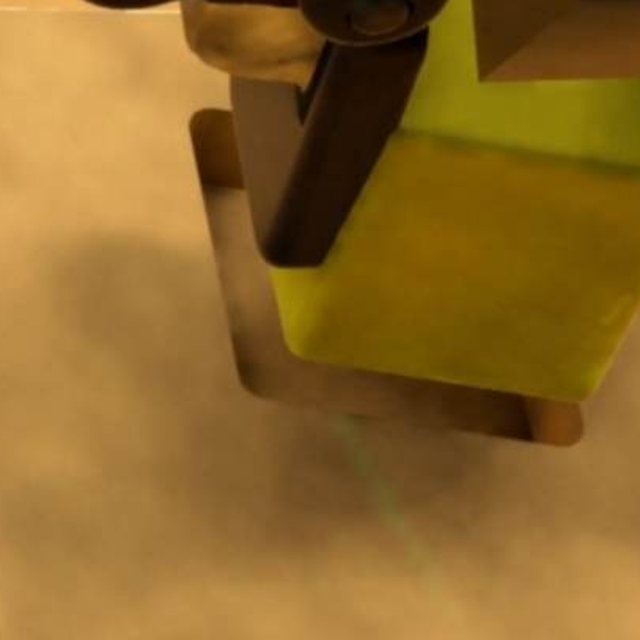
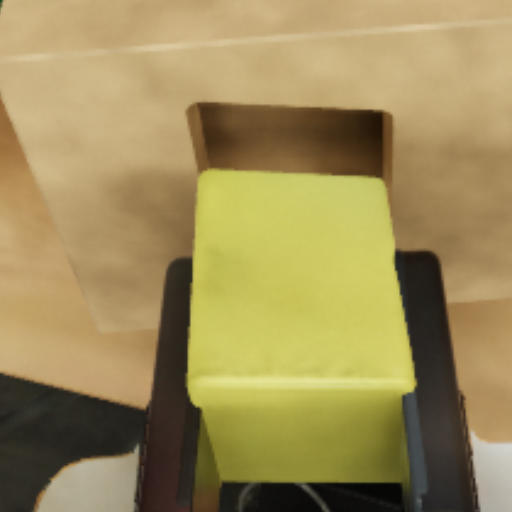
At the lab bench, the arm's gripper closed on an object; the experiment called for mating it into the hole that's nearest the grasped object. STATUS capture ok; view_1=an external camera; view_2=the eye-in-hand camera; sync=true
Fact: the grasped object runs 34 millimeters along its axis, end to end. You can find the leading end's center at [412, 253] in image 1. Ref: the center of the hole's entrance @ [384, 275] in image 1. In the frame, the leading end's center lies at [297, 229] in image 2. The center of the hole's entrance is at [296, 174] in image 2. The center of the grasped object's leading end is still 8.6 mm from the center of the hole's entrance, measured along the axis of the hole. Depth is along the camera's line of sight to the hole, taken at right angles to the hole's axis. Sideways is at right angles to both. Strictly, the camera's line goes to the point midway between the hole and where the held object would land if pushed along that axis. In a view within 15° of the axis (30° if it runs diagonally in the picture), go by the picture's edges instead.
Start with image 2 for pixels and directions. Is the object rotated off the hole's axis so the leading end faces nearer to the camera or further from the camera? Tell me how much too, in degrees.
further, 1°
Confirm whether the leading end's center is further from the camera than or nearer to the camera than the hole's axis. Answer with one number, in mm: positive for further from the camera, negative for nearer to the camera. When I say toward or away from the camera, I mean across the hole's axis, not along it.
3.4
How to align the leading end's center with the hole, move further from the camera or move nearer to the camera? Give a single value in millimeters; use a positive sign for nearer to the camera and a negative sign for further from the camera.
3.4
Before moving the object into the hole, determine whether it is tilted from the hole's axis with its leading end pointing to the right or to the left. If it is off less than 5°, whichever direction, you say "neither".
neither
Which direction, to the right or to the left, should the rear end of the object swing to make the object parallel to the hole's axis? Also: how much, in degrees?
right, 1°
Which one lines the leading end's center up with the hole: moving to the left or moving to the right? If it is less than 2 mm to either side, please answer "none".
none
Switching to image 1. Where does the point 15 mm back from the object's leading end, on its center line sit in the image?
[458, 154]
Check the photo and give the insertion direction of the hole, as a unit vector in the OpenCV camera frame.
[-0.27, 0.58, 0.77]
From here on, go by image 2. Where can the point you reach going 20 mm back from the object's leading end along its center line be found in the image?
[302, 342]
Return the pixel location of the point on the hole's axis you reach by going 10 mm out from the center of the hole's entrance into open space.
[299, 223]
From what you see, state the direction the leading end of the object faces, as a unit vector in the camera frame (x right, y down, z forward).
[-0.06, -0.67, 0.74]
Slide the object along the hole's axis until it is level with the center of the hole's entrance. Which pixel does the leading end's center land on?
[295, 187]
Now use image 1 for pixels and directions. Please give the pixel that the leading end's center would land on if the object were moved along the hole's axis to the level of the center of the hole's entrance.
[386, 306]
